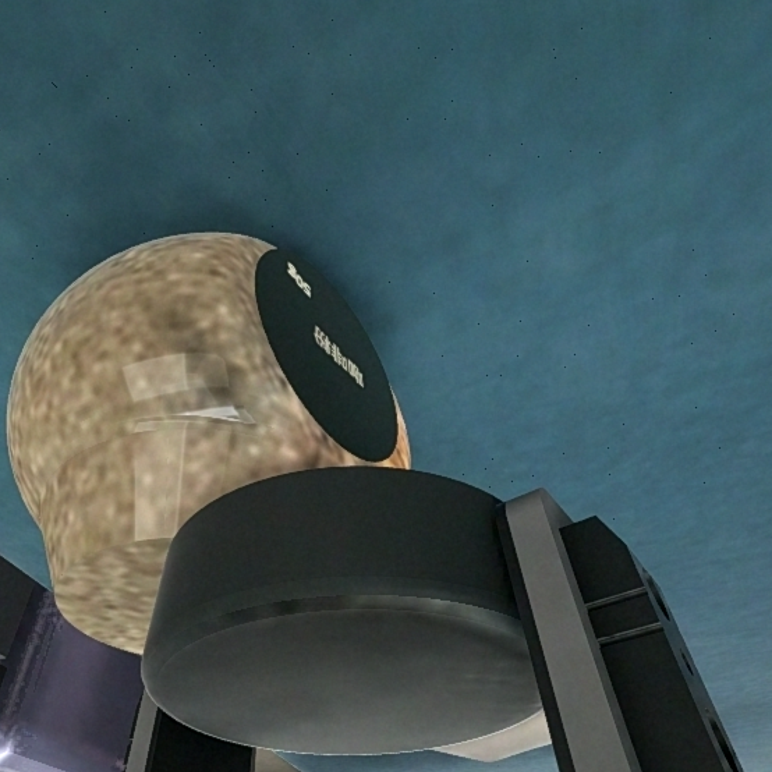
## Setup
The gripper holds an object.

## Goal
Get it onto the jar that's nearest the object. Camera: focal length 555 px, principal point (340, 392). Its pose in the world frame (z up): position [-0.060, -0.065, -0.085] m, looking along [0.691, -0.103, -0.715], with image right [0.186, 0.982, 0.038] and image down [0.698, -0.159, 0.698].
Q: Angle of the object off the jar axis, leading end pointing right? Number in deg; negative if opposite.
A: 2
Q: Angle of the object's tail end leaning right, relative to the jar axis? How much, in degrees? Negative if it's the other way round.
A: -2
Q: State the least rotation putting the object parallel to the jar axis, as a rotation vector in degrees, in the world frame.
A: [-1, 1, 0]
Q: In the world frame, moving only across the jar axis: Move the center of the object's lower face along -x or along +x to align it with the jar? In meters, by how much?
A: +x, 0.0082 m
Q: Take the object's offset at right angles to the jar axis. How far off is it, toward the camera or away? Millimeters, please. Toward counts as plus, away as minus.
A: +17.2 mm
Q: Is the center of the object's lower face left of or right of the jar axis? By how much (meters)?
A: Right, 0.0284 m
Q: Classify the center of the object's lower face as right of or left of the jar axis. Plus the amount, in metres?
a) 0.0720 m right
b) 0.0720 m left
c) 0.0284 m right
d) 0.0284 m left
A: c
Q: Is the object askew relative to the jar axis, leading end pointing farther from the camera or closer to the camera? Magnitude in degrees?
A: Farther, 1°
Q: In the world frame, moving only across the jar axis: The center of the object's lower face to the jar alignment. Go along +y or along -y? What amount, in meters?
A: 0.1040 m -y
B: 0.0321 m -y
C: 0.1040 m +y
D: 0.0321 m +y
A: B
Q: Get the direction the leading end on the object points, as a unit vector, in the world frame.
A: [0.02, 0.03, -1.00]
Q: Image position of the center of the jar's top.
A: (200, 610)
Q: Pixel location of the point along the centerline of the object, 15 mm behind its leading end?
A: (355, 668)
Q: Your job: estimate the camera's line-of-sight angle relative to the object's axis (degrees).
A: 62°
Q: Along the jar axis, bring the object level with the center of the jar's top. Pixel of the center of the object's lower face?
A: (352, 570)
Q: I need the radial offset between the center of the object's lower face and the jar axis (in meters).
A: 0.0332 m
